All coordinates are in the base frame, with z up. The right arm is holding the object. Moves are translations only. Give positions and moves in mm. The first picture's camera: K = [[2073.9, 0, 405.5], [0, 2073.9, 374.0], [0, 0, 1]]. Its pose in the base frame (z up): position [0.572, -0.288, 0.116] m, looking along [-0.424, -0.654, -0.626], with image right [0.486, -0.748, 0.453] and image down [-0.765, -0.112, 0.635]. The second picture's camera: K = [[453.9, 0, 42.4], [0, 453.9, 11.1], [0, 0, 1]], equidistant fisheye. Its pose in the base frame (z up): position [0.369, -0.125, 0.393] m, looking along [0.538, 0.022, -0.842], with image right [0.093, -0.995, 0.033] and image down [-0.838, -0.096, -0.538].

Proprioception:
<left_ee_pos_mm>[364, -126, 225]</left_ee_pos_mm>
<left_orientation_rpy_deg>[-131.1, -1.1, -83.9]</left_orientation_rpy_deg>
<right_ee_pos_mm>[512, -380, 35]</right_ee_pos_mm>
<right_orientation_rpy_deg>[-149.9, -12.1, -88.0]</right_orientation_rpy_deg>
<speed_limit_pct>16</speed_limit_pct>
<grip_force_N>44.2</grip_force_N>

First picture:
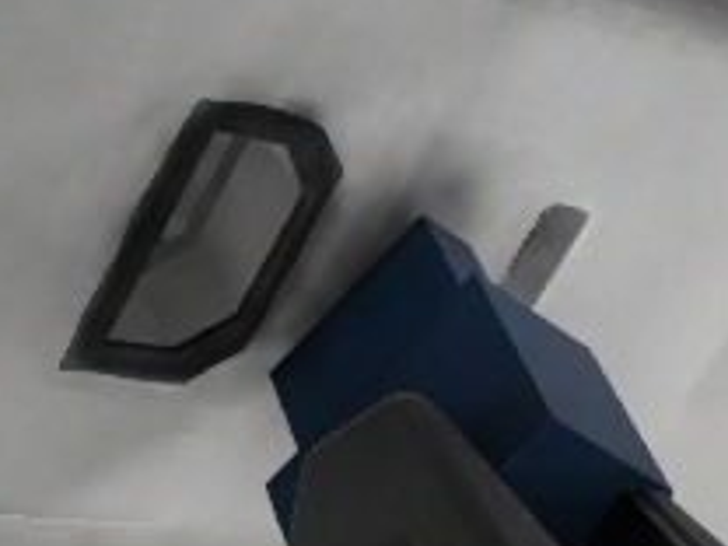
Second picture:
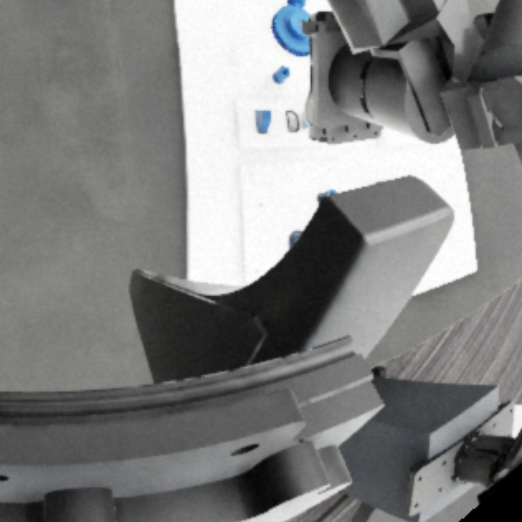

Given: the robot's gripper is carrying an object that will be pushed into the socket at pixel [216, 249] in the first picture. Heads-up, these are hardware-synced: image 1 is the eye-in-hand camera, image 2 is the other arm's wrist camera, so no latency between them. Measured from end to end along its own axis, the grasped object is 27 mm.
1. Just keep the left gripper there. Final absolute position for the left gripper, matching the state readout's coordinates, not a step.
[364, -126, 225]

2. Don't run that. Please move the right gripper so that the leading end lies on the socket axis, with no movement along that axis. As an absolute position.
[513, -367, 35]
